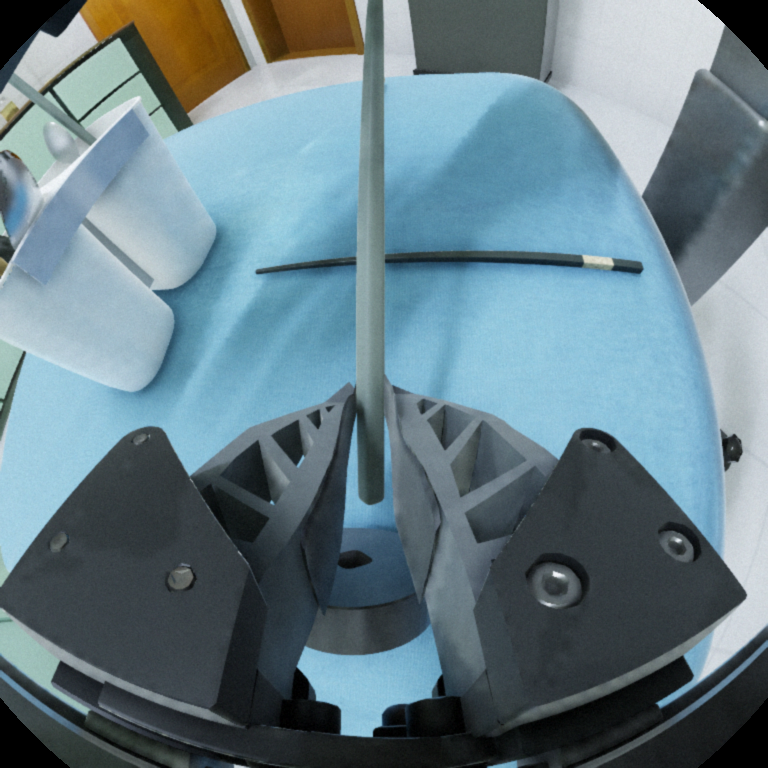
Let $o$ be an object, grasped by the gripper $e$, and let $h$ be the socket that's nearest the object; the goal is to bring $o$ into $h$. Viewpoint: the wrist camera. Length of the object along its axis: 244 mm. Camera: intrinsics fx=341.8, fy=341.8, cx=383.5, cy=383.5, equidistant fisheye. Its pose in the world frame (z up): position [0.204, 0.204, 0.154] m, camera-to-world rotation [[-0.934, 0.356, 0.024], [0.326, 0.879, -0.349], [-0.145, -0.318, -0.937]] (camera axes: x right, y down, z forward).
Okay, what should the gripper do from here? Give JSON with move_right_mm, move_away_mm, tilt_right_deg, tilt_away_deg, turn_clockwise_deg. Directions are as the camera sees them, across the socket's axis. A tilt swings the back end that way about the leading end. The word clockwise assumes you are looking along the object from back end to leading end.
{"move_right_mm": -6.6, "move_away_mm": 3.3, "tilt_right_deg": 1, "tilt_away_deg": 12, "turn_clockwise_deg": 0}
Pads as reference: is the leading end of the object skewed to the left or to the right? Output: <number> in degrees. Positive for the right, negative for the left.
0.2
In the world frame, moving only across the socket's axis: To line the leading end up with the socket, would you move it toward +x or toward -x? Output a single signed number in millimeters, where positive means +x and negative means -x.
6.4
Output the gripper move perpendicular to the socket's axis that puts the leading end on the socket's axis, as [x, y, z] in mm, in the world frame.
[6.4, -3.2, -1.7]
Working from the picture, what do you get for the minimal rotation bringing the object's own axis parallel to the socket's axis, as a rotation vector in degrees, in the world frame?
[11, -4, 2]
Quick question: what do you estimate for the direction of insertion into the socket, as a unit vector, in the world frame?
[0.36, 0.89, -0.29]
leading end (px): (371, 500)
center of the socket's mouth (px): (351, 559)
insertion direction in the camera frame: [-0.01, 1.00, -0.03]
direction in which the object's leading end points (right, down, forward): [0.00, 0.98, 0.19]
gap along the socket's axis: 22.4 mm
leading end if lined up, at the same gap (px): (350, 497)
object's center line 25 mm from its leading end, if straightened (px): (371, 420)
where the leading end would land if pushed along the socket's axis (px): (371, 563)
